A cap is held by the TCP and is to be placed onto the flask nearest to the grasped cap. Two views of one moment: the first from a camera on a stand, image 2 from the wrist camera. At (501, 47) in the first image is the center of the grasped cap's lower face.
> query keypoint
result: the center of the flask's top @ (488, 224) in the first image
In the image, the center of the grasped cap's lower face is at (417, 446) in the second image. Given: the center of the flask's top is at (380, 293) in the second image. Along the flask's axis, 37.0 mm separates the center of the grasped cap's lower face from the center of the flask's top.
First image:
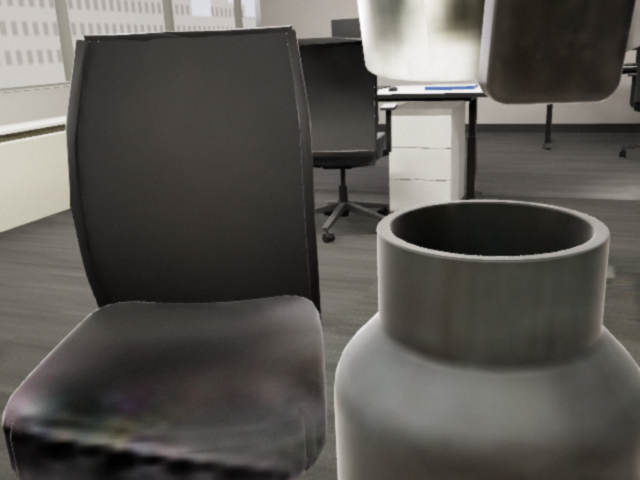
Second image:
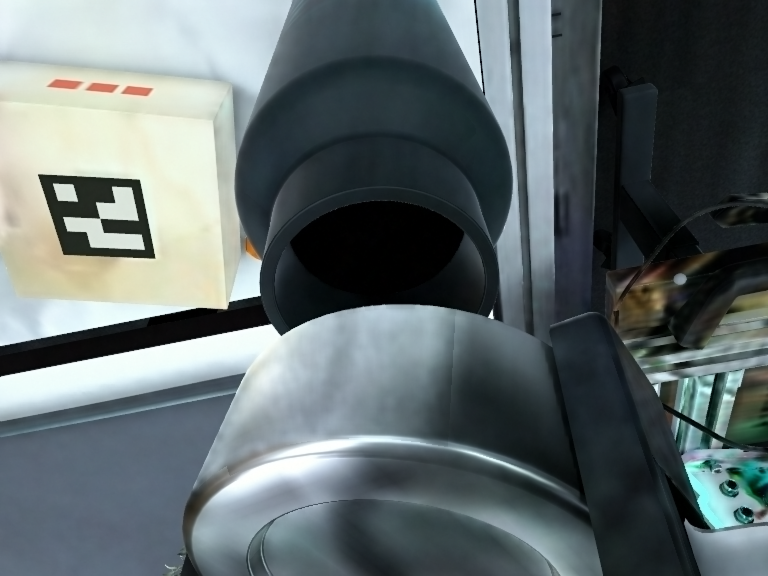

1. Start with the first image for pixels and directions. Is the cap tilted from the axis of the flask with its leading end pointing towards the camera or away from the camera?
away
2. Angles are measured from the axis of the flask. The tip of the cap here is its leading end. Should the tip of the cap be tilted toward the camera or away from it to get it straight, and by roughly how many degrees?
Toward the camera, 10°
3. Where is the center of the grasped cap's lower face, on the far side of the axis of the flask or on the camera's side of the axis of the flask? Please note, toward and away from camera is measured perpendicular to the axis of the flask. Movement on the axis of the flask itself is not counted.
far side
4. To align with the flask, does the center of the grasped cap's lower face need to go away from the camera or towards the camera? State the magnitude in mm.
4 mm towards
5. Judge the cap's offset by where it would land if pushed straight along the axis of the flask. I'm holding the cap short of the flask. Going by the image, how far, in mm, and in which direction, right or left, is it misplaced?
2 mm, right
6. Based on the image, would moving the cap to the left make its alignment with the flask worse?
No
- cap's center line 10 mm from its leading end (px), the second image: (411, 504)
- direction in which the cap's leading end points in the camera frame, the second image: [0.14, -0.60, 0.79]
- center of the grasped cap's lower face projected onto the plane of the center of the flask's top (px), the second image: (401, 293)
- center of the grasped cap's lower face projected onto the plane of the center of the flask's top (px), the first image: (495, 220)
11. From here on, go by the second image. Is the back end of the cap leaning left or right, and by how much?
Left, 10°
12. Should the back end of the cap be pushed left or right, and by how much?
Right, 10°
